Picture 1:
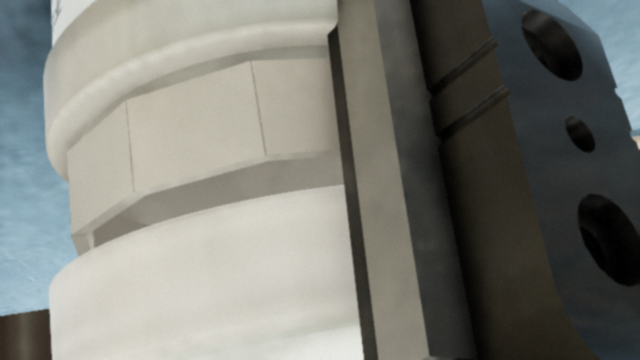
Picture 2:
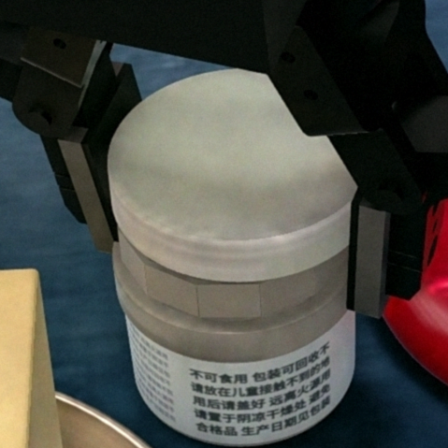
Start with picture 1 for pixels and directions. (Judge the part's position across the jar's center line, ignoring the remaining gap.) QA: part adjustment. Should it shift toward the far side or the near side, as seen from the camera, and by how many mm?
Near side, 2 mm
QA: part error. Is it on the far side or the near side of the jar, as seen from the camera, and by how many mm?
Far side, 2 mm
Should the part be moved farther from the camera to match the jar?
No
